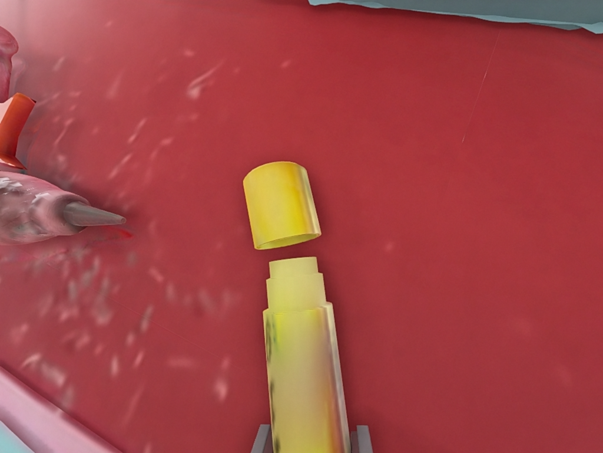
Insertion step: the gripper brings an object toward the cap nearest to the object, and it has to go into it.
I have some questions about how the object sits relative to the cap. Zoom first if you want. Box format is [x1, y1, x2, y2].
[90, 83, 460, 453]
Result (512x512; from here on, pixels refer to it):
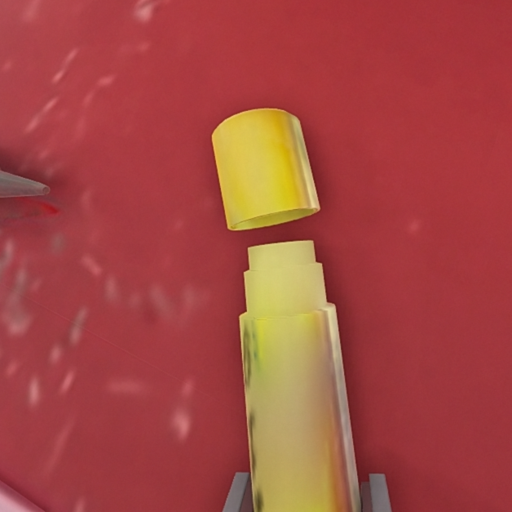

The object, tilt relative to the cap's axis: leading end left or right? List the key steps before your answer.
Leading end at (280, 244)
50 mm back along its center line: (302, 459)
If it were straight, that would be at (324, 455)
The difference has a component of 22.2 px left
At about 4.3 px/mm, that's 22.2 / 4.3 = 5.2 mm
Its back end leans asin(5.2 / 50) = 6° that way, so its leading end points right
Answer: Right
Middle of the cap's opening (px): (274, 219)
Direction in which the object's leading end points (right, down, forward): [-0.11, -0.98, 0.19]
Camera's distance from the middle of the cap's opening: 8.3 cm
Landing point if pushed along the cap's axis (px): (275, 220)
